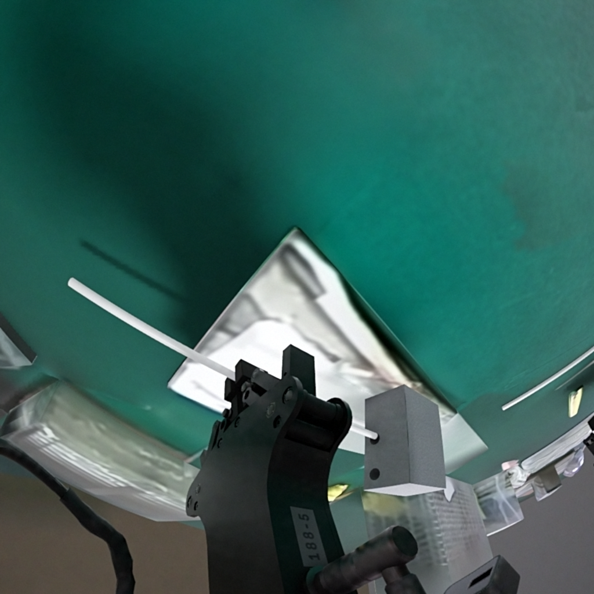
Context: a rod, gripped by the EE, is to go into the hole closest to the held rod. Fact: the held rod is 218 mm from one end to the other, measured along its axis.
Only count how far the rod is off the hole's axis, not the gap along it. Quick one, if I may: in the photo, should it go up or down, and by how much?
Down, 2.1 mm
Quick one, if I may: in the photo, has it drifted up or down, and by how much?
Up, 2.1 mm
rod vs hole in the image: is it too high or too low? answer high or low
high
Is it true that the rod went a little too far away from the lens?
No
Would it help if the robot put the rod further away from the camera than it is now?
Yes
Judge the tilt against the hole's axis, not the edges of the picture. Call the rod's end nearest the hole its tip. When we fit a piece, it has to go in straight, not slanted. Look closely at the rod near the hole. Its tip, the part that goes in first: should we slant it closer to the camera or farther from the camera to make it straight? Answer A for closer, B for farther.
B
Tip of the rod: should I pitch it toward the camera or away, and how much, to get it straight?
Away, 4.9°
